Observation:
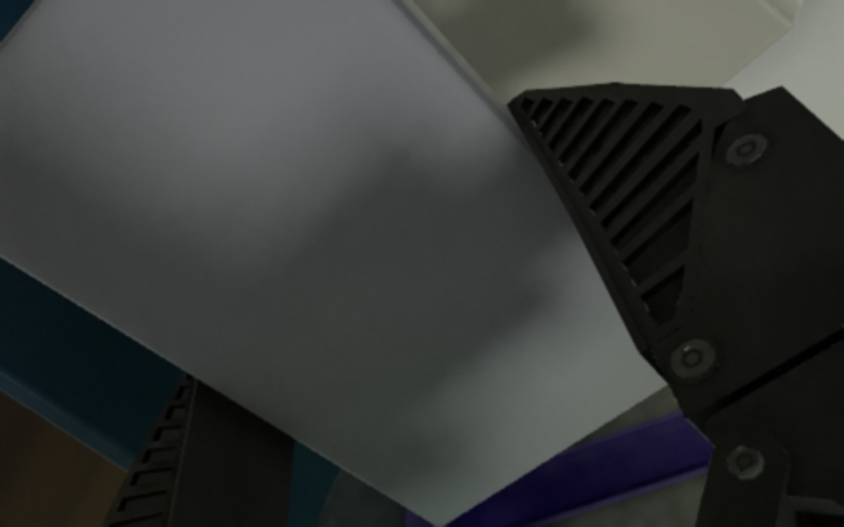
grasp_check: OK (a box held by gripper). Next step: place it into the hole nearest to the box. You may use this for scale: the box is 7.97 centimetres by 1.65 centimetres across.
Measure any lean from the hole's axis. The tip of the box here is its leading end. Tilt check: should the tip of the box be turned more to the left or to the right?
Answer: left
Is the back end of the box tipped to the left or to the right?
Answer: left
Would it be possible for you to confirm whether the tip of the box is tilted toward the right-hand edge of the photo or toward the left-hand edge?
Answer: It is tilted toward the right-hand edge.
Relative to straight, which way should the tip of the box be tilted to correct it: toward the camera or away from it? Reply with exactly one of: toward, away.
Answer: toward
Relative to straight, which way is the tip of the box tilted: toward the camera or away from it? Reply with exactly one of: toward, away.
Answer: away
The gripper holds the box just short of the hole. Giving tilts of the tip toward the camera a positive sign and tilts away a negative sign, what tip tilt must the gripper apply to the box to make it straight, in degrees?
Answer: +5°
